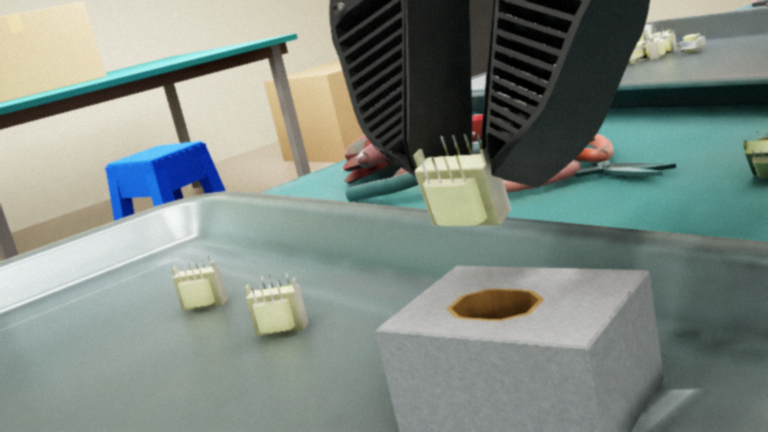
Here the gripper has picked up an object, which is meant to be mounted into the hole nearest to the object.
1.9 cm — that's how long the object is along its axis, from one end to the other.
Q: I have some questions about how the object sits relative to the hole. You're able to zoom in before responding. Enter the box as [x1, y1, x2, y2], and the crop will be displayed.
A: [320, 70, 650, 400]
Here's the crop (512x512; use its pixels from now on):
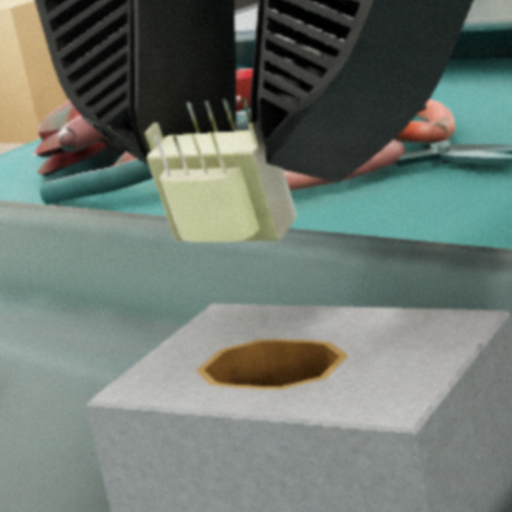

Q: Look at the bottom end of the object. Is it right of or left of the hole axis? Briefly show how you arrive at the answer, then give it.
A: Lower end at (235, 230), hole at (270, 363)
Gap along the axis ≈ 21.8 mm
Pushed straight in, it lands at (262, 367)
Its miss has a component of 8.7 px left
Scale that way ≈ 6.71 px/mm
Offset = 8.7 / 6.71 = 1.3 mm
=> left

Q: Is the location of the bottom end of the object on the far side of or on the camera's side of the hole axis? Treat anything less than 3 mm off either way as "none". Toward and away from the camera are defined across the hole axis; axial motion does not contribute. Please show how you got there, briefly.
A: Lower end at (235, 230), hole at (270, 363)
Gap along the axis ≈ 21.8 mm
Pushed straight in, it lands at (262, 367)
Its miss has a component of 2.7 px towards the camera
Scale that way ≈ 2.62 px/mm
Offset = 2.7 / 2.62 = 1.0 mm
=> none

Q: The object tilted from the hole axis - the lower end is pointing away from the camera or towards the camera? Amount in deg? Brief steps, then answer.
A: If it were straight, the object would be seen about 73° from end-on
It's seen about 63° from end-on
Its rear end leans 73 - 63 = 10° towards the camera, so its lower end points away from the camera
=> 10 deg away

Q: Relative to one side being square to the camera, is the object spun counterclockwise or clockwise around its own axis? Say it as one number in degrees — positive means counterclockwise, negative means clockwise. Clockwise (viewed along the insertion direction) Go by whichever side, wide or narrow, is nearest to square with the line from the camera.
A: -34

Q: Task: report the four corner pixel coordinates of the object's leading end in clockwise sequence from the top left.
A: (194, 219), (299, 217), (280, 242), (174, 243)

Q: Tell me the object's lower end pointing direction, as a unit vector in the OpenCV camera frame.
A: [0.32, 0.85, 0.42]
